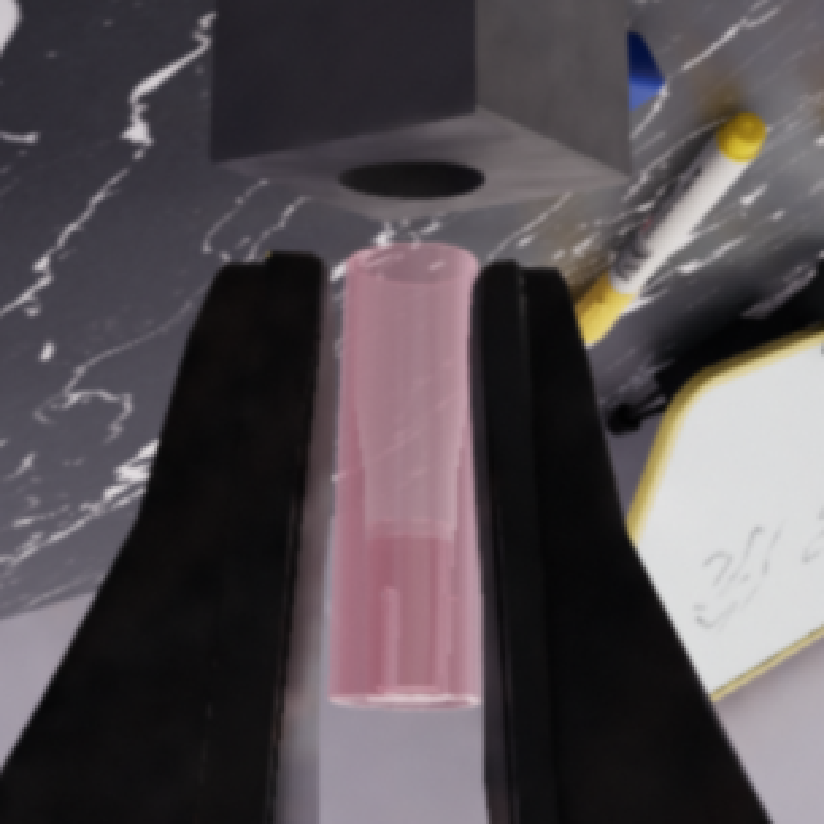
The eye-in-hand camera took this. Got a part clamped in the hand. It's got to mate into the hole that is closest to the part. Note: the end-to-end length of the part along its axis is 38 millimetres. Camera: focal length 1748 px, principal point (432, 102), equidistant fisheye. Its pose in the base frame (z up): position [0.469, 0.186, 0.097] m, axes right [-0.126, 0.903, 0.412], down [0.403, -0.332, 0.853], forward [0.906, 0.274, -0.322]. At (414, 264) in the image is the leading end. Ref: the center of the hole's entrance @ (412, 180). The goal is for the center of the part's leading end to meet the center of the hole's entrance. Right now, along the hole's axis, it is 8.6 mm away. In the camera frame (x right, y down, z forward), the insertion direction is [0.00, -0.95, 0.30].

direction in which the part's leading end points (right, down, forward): [0.01, -0.91, 0.42]
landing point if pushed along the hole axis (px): (414, 169)
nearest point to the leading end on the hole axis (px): (412, 273)

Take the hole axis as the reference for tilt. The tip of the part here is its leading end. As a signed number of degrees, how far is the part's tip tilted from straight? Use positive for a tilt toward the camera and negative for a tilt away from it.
-7.2°

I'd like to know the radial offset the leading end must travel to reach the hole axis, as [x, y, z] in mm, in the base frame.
[3.8, 0.5, -0.3]

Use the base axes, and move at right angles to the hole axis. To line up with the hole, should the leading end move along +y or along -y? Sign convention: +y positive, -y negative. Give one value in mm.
0.5

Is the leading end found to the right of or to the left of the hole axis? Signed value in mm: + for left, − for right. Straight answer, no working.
-0.1

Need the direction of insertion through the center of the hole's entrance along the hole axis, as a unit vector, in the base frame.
[-0.11, 0.40, -0.91]

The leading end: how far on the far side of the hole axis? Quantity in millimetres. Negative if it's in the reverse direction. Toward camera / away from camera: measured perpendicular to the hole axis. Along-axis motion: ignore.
-3.9

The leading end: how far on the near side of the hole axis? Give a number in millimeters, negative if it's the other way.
3.9
